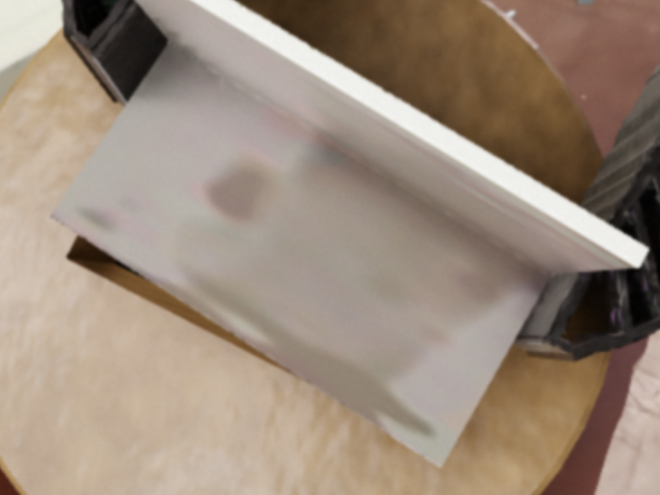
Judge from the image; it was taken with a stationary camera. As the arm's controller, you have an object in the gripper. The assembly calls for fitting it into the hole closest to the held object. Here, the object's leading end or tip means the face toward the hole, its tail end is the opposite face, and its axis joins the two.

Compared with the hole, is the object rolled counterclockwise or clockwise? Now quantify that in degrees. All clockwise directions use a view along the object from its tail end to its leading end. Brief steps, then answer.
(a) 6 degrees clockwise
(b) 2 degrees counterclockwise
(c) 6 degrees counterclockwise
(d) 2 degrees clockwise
Across its leading end, its midline runs from (242, 338) to (363, 144)
Matched to the hole, that would run from (252, 344) to (353, 139)
So it's rolled about 6° clockwise
Final answer: a
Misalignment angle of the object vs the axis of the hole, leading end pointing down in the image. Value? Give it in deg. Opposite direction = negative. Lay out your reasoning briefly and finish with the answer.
Leading end at (304, 239)
30 mm back along its center line: (276, 220)
If it were straight, that would be at (257, 215)
The difference has a component of 5.6 px down in the image
At about 10.92 px/mm, that's 5.6 / 10.92 = 0.5 mm
Its tail end leans asin(0.5 / 30) = 1° that way, so its leading end points up in the image
Final answer: -1
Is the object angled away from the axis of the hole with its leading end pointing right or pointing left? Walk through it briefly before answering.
Leading end at (304, 239)
30 mm back along its center line: (276, 220)
If it were straight, that would be at (257, 215)
The difference has a component of 18.1 px right
At about 10.82 px/mm, that's 18.1 / 10.82 = 1.7 mm
Its tail end leans asin(1.7 / 30) = 3° that way, so its leading end points left
Final answer: Left
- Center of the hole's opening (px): (277, 250)
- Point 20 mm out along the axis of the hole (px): (250, 241)
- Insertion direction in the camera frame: [0.06, 0.19, 0.98]
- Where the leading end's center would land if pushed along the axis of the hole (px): (325, 250)
